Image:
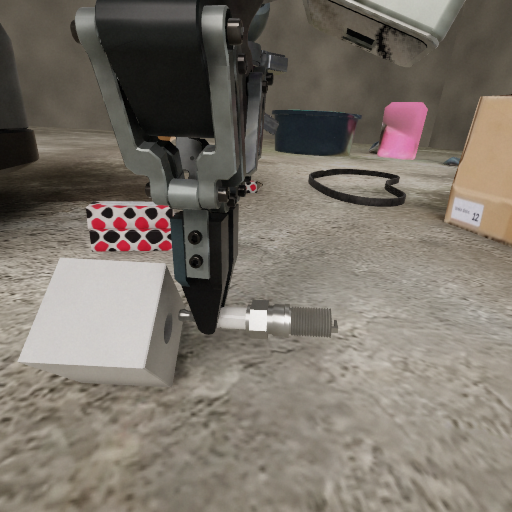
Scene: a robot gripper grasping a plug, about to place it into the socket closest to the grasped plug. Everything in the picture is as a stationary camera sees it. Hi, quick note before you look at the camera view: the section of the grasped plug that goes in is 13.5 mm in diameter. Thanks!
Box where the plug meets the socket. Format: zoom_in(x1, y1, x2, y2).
zoom_in(130, 240, 280, 390)
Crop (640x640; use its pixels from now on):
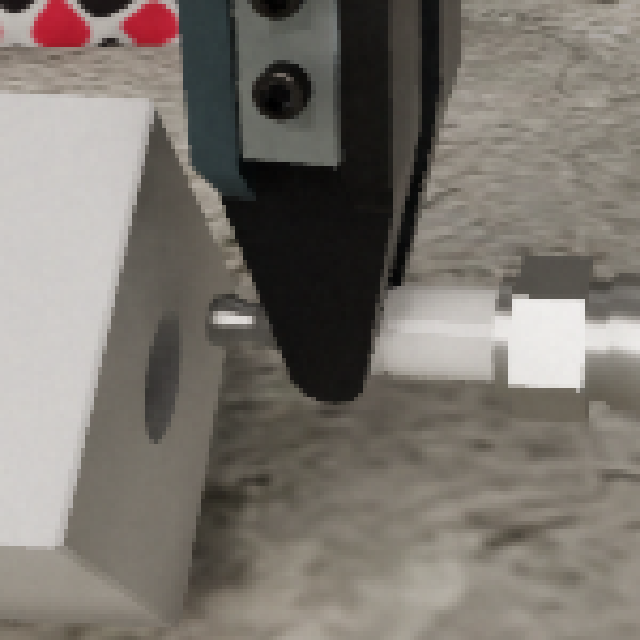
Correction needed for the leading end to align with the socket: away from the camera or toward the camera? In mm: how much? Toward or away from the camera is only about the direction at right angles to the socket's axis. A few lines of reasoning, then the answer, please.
Leading end at (215, 320), socket at (164, 375)
Gap along the axis ≈ 4.4 mm
Pushed straight in, it lands at (177, 318)
Its miss has a component of 7.3 px away from the camera
Scale that way ≈ 2.14 px/mm
Offset = 7.3 / 2.14 = 3.4 mm
Final answer: Toward, 3.4 mm
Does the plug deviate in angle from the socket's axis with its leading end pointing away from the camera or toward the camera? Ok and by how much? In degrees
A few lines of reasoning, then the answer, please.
If it were straight, the plug would be seen about 78° from end-on
It's seen about 69° from end-on
Its back end leans 78 - 69 = 9° toward the camera, so its leading end points away from the camera
Final answer: Away, 9°
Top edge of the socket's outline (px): (171, 307)
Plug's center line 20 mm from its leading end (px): (382, 329)
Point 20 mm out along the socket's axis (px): (340, 384)
